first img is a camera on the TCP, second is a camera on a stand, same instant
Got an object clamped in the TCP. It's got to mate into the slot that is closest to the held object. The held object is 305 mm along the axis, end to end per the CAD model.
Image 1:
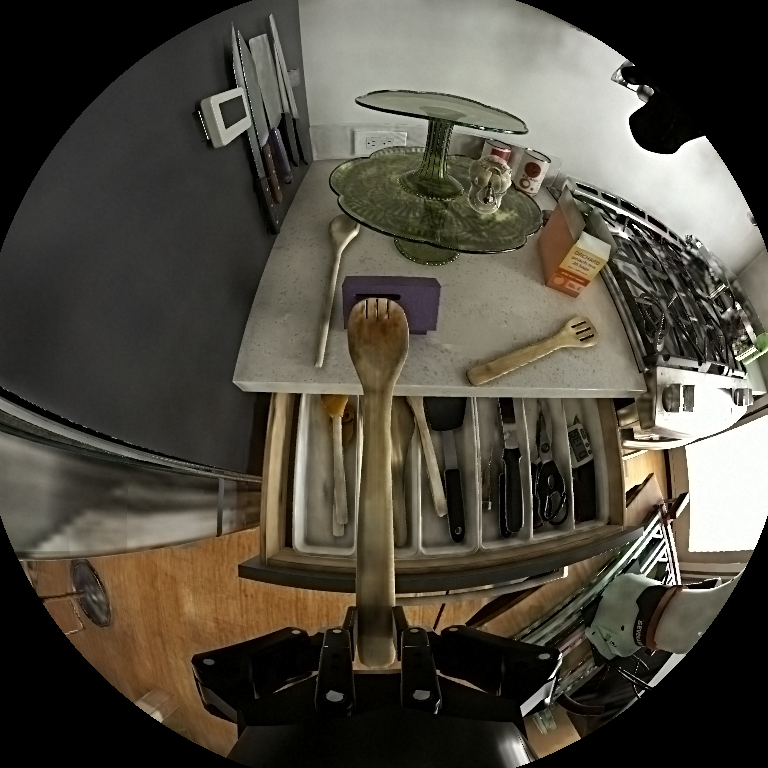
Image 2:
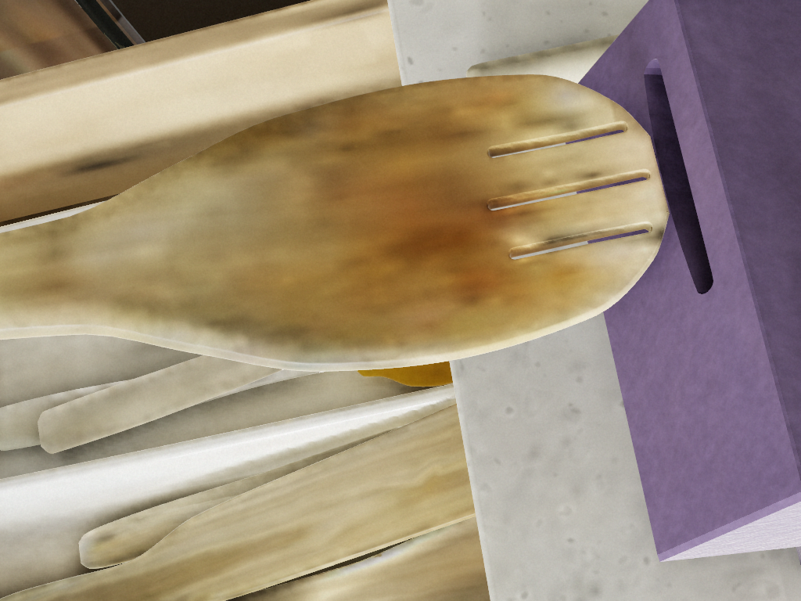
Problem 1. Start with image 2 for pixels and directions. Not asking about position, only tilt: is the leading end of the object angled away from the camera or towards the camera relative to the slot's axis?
towards
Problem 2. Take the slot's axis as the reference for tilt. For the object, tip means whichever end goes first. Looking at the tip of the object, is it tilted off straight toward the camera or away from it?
Toward
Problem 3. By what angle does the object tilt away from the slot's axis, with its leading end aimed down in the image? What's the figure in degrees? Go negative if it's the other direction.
-10
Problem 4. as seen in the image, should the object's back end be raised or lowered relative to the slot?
it should be raised.
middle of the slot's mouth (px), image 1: [377, 297]
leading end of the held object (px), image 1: [377, 298]
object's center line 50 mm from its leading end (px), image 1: [376, 336]
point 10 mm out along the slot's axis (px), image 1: [377, 301]
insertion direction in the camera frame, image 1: [-0.01, -0.60, 0.80]
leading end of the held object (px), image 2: [659, 175]
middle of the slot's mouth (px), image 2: [674, 176]
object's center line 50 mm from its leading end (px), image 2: [391, 220]
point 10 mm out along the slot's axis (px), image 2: [627, 176]
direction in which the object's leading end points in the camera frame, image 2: [0.99, -0.17, 0.01]
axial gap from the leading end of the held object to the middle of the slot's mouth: 3.2 mm
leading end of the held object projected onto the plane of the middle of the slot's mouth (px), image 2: [675, 175]
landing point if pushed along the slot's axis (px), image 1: [377, 297]
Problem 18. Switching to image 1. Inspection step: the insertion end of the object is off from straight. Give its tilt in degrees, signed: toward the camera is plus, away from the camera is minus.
22°
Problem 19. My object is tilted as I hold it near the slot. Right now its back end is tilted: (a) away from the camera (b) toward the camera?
a
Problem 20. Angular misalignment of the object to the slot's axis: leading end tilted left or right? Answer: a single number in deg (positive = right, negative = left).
-1
